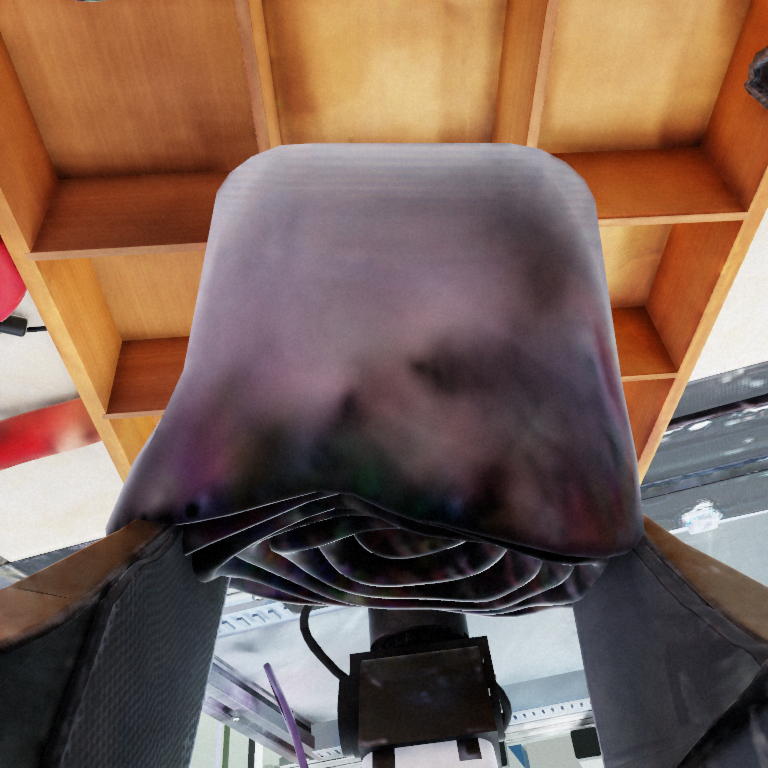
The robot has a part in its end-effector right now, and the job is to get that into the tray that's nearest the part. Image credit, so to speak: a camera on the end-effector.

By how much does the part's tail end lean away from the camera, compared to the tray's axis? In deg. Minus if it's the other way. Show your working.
Leading end at (401, 274)
50 mm back along its center line: (396, 480)
If it were straight, that would be at (429, 447)
The difference has a component of 35.7 px away from the camera
At about 3.05 px/mm, that's 35.7 / 3.05 = 11.7 mm
Its tail end leans asin(11.7 / 50) = 14° that way, so its leading end points towards the camera
Final answer: 14
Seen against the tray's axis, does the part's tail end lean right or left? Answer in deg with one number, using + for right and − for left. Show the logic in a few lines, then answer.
Leading end at (401, 274)
50 mm back along its center line: (396, 480)
If it were straight, that would be at (429, 447)
The difference has a component of 40.5 px left
At about 5.24 px/mm, that's 40.5 / 5.24 = 7.7 mm
Its tail end leans asin(7.7 / 50) = 9° that way, so its leading end points right
Final answer: -9
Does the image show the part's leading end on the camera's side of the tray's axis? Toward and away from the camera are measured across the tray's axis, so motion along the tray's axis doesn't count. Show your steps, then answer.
Leading end at (401, 274), tray at (400, 120)
Gap along the axis ≈ 75.2 mm
Pushed straight in, it lands at (375, 114)
Its miss has a component of 11.1 px towards the camera
Scale that way ≈ 3.12 px/mm
Offset = 11.1 / 3.12 = 3.6 mm
Final answer: Yes
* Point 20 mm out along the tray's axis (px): (407, 155)
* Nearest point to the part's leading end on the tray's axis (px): (433, 279)
